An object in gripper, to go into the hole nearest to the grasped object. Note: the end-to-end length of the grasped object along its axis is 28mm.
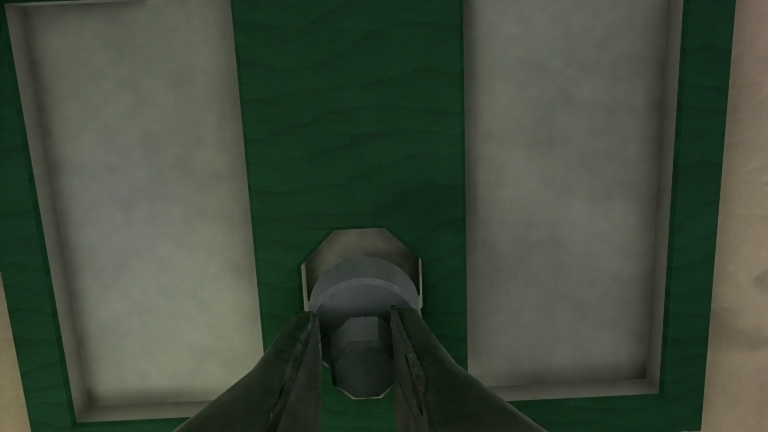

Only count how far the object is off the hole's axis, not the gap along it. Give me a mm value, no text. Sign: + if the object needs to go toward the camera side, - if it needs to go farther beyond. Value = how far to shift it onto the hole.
3.1

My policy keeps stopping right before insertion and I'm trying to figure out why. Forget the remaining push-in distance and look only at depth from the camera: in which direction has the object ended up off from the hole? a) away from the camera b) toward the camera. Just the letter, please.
a

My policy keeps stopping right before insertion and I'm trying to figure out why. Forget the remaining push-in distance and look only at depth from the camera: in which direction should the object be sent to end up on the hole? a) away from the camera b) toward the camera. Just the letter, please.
b

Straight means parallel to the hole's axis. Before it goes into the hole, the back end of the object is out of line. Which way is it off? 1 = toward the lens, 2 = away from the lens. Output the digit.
2

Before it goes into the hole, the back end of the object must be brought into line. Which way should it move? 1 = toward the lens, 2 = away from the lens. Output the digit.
1
